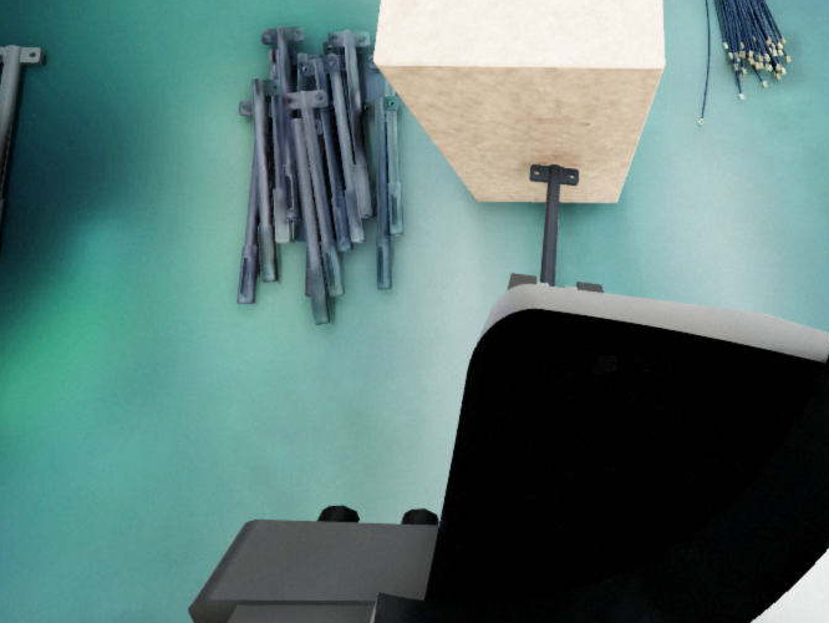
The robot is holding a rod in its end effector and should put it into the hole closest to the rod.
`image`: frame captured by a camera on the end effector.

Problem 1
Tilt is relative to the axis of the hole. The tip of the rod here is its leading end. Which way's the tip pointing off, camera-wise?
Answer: Away from the camera.
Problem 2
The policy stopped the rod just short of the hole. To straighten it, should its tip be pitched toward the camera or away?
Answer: Its tip should be pitched toward the camera.
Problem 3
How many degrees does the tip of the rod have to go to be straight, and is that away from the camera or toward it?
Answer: 19°, toward the camera
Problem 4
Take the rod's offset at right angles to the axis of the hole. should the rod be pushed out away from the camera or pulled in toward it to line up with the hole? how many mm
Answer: pushed out away from the camera, 2.0 mm
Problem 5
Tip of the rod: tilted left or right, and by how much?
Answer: Right by 2°
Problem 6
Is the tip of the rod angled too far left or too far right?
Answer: Too far right
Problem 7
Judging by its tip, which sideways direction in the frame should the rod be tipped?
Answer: Left
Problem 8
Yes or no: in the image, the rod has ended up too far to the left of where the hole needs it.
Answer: Yes
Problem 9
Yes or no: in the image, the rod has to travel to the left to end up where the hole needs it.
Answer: No
